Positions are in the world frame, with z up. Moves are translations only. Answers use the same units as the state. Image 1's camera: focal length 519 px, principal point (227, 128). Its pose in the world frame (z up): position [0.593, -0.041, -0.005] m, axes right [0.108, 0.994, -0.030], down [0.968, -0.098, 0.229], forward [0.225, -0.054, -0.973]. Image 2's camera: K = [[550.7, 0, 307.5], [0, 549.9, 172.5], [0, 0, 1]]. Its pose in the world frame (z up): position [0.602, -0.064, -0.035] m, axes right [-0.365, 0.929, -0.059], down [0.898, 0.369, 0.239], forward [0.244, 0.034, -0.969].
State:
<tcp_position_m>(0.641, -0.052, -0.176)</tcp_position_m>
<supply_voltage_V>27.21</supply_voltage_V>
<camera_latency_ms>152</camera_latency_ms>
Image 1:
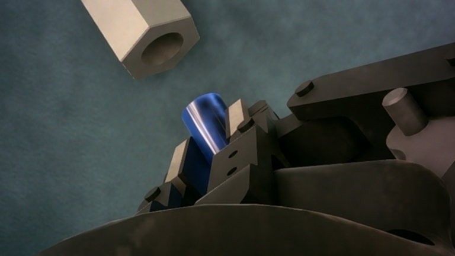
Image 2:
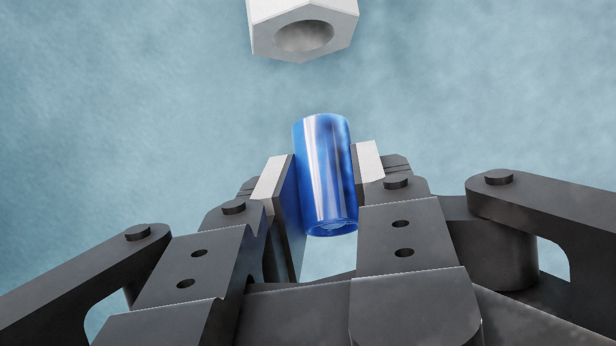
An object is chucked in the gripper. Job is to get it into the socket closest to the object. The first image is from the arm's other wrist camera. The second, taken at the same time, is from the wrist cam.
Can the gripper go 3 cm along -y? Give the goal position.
(0.641, -0.082, -0.176)
